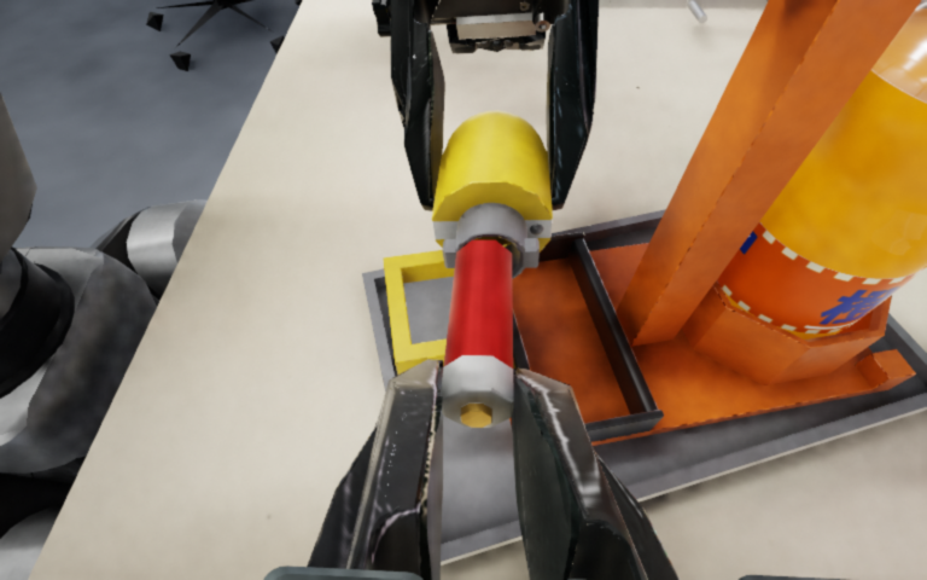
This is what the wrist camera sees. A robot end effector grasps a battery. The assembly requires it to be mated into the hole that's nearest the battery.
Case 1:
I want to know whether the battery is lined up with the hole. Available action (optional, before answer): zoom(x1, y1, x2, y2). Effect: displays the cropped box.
zoom(330, 180, 660, 510)
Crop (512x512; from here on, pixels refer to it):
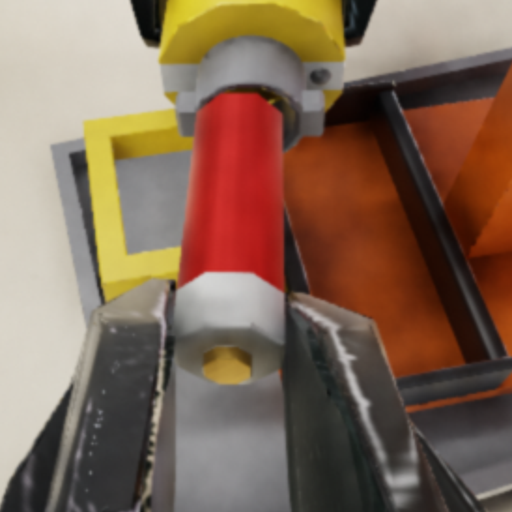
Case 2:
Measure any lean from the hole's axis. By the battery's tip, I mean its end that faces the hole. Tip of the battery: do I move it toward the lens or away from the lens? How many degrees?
Toward the lens, 5°
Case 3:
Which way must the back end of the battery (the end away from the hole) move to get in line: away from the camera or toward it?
Away from the camera
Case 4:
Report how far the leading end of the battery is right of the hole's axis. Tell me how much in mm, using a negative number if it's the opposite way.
-2
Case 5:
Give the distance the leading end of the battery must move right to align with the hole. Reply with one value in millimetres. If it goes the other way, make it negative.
2
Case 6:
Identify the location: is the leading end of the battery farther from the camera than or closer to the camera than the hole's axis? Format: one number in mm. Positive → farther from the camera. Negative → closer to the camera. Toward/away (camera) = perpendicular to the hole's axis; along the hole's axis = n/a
-5
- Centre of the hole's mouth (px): (249, 124)
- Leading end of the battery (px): (239, 123)
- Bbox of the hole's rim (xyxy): [202, 90, 296, 155]
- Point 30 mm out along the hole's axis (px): (243, 270)
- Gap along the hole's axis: 5 mm
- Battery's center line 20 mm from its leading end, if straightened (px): (234, 220)
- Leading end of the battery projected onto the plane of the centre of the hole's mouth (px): (240, 103)
